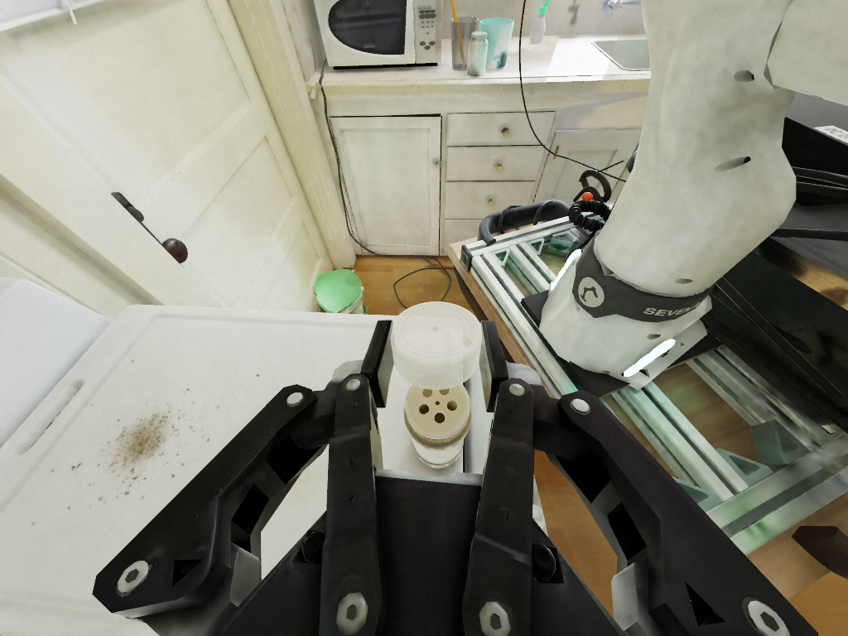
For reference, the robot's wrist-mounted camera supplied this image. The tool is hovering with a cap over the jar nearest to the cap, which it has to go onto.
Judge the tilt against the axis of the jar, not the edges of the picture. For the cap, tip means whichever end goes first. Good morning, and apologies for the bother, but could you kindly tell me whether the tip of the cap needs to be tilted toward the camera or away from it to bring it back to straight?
Away
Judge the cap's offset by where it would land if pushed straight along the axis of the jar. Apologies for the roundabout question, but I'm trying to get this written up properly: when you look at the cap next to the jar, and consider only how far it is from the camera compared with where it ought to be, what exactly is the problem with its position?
It's too far from the camera
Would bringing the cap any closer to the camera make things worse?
No
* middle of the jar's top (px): [437, 402]
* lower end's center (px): [436, 354]
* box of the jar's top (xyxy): [405, 372, 470, 437]
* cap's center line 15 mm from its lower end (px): [435, 332]
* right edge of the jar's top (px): [470, 402]
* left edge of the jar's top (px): [404, 402]
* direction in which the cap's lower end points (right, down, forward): [0.04, 0.76, 0.64]
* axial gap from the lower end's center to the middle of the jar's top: 38.3 mm
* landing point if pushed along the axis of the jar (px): [436, 383]
